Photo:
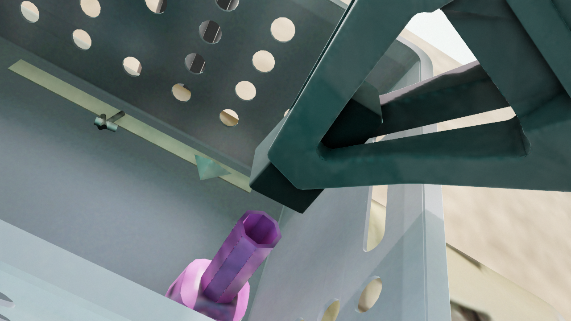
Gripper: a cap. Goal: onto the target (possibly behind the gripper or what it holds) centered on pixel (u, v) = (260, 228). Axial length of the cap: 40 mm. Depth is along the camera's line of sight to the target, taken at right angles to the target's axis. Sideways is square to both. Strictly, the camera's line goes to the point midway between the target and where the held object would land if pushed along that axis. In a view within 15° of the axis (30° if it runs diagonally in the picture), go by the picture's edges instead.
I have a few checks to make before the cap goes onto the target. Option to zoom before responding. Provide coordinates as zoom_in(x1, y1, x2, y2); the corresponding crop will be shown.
zoom_in(180, 40, 440, 300)
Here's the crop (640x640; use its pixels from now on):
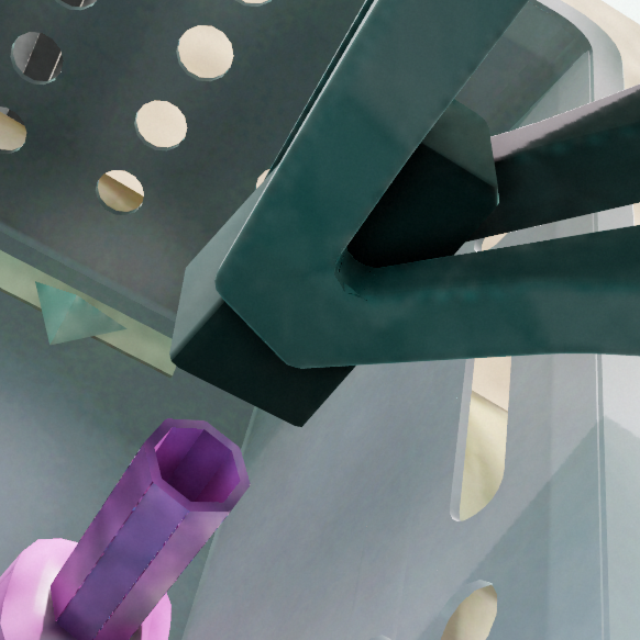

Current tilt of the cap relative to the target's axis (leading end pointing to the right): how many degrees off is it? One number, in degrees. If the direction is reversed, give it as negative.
-5.6

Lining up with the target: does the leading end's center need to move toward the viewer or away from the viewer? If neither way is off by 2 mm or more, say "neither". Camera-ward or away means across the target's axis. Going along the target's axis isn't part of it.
toward

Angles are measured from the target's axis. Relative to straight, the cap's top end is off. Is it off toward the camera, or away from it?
away

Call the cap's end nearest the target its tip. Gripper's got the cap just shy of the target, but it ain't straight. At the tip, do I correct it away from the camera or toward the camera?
Away

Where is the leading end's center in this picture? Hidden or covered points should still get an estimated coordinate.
(244, 343)

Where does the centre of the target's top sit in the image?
(197, 464)

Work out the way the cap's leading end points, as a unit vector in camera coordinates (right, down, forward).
[-0.54, 0.62, 0.57]

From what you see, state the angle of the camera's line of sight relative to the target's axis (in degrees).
42.6°

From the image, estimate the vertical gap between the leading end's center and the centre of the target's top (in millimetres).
14.2 mm

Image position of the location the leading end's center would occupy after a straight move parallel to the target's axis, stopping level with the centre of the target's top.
(199, 408)

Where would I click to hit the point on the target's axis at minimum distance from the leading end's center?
(244, 399)

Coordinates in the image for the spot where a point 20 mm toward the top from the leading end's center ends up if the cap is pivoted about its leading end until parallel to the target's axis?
(317, 237)
